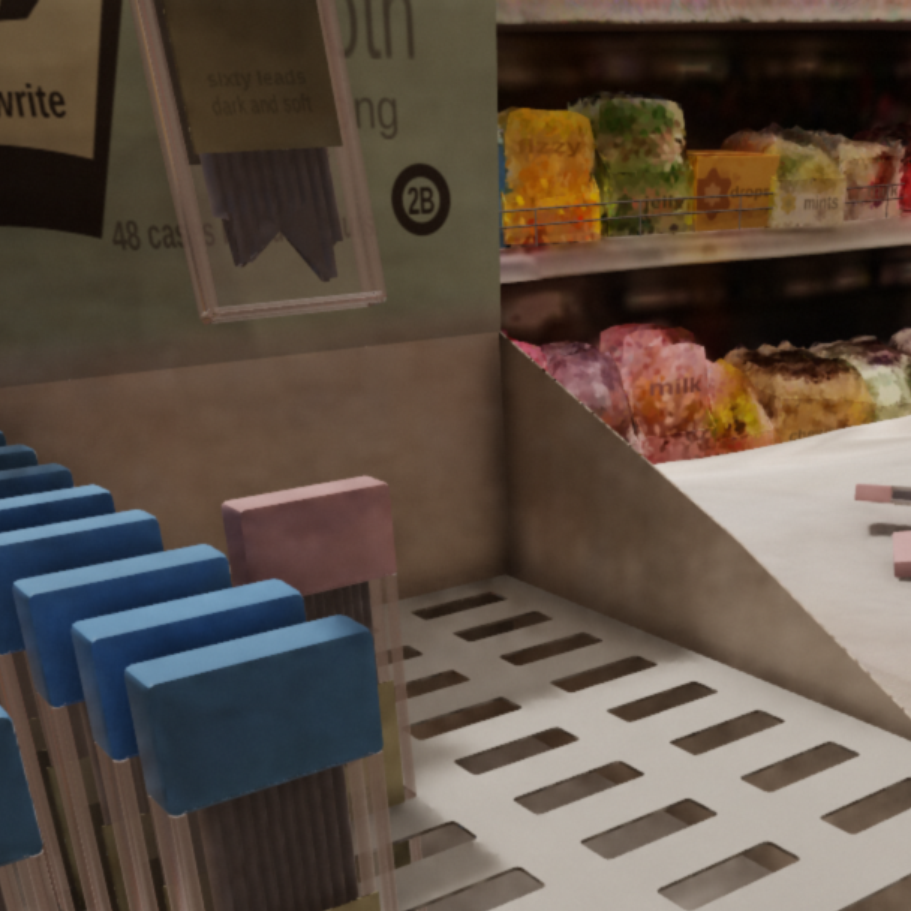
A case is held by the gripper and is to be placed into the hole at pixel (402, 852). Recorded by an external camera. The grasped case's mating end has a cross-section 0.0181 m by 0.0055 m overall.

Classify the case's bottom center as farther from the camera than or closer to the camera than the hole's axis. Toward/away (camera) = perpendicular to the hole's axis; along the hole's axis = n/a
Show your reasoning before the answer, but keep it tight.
Bottom at [295, 313], hole at [402, 852]
Gap along the axis ≈ 59.4 mm
Pushed straight in, it lands at [356, 833]
Its miss has a component of 24.5 px farther from the camera
Scale that way ≈ 4.11 px/mm
Offset = 24.5 / 4.11 = 6.0 mm
So: farther
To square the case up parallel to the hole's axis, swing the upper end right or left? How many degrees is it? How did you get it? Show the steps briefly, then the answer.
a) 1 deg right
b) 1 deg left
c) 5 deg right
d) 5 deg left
Bottom at [295, 313]
20 mm back along its center line: [251, 91]
If it were straight, that would be at [269, 84]
The difference has a component of 19.5 px left
At about 11.0 px/mm, that's 19.5 / 11.0 = 1.8 mm
Its upper end leans asin(1.8 / 20) = 5° that way, so its bottom points right
So: c
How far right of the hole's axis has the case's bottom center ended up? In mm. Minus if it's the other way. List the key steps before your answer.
Bottom at [295, 313], hole at [402, 852]
Gap along the axis ≈ 59.4 mm
Pushed straight in, it lands at [356, 833]
Its miss has a component of 43.5 px left
Scale that way ≈ 8.56 px/mm
Offset = 43.5 / 8.56 = 5.1 mm
So: -5.1
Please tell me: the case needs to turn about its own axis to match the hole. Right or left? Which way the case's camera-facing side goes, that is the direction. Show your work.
Across its bottom, its midline runs from [204, 323] to [382, 303]
Matched to the hole, that would run from [208, 321] to [376, 305]
So it's rolled about 10° left
So: right
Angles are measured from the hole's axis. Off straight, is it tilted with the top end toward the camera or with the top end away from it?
Top away
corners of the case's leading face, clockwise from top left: [199, 325], [209, 320], [390, 300], [374, 306]
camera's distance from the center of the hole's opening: 14.9 cm
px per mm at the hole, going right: 8.7
